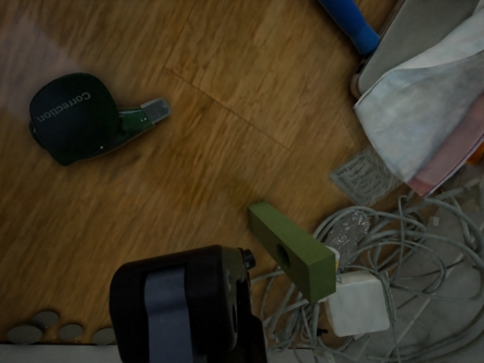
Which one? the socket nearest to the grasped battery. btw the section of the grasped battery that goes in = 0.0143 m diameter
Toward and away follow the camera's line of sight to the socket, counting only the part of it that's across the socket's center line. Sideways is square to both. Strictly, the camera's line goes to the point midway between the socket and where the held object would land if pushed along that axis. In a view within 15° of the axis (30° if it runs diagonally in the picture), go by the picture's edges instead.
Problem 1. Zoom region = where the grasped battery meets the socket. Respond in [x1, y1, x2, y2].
[200, 210, 300, 310]
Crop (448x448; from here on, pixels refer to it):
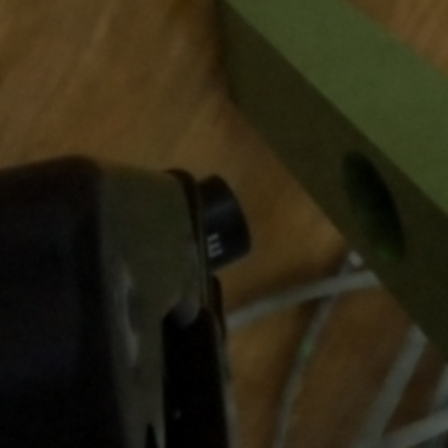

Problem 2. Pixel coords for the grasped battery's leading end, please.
(232, 213)

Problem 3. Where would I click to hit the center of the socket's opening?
(372, 206)

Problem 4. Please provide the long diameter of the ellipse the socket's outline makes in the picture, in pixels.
125

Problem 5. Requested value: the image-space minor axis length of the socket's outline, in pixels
41

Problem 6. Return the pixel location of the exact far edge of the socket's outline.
(353, 212)

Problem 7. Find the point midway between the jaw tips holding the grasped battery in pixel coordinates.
(140, 245)

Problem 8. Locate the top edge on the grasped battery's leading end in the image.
(215, 172)

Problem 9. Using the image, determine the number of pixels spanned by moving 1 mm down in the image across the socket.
6.3

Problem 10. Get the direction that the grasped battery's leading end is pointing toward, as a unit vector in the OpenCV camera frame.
[0.90, -0.29, 0.33]

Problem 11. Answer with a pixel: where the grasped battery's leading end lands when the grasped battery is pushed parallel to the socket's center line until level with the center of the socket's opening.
(355, 166)

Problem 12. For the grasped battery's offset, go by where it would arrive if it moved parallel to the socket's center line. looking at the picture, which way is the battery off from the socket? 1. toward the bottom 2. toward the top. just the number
2

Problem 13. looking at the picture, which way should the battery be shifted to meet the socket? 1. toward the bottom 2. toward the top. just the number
1

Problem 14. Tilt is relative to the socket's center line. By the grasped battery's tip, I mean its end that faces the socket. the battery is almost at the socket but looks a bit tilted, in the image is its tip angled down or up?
its tip is angled up.

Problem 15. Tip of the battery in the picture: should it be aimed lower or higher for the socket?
lower

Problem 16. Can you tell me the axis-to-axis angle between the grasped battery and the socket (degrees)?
4
